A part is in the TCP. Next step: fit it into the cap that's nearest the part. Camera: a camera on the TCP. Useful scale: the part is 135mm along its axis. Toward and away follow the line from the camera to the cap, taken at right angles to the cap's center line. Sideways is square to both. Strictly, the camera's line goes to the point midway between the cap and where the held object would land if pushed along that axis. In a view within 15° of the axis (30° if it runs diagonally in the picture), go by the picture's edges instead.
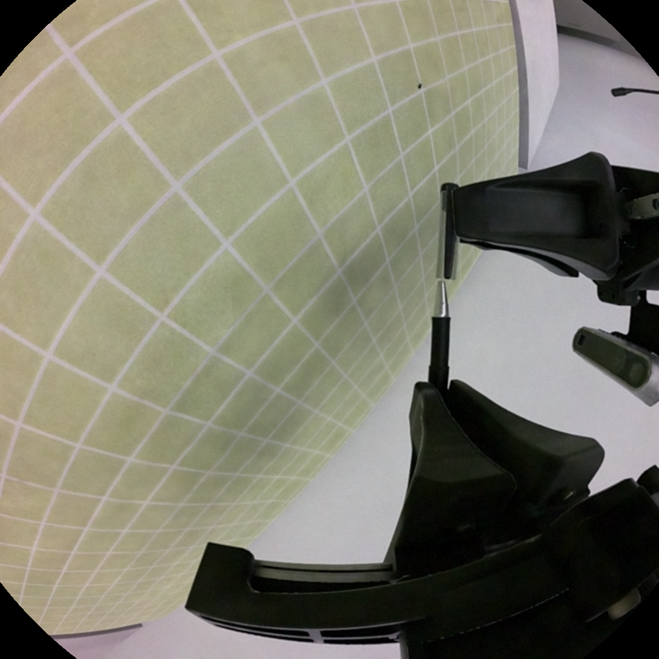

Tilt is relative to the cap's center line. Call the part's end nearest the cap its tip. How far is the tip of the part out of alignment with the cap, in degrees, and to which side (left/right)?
6 degrees, left
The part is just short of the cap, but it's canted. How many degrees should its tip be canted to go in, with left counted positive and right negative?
-6°
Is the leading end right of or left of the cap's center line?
Left
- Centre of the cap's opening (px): [445, 279]
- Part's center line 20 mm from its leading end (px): [440, 327]
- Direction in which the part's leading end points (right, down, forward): [0.00, -1.00, -0.09]
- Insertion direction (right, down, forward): [0.06, -0.97, -0.22]
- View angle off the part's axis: 85 deg
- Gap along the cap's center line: 0.7 mm
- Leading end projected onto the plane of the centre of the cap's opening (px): [441, 278]
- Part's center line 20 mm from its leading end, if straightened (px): [436, 326]
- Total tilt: 9 deg
